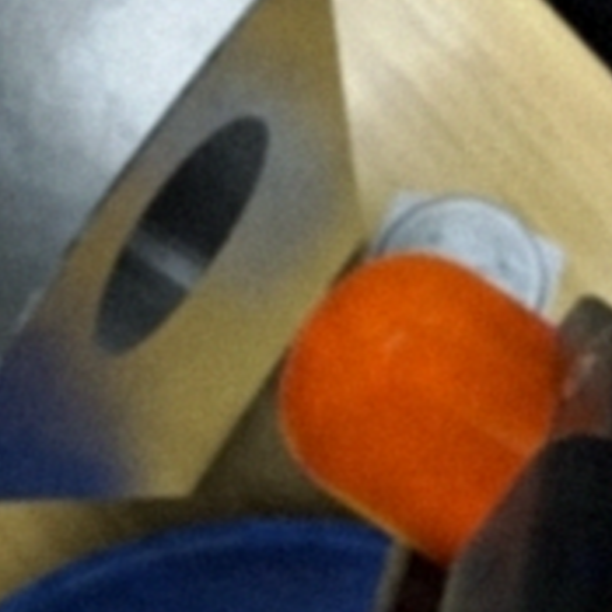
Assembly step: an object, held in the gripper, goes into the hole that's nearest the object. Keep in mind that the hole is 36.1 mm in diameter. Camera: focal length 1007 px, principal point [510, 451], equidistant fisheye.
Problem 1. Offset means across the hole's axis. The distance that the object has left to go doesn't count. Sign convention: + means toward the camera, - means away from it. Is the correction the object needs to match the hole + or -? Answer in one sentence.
The correction is -.
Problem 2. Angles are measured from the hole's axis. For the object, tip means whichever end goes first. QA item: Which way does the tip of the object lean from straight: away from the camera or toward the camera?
The tip leans 1.7° toward the camera.
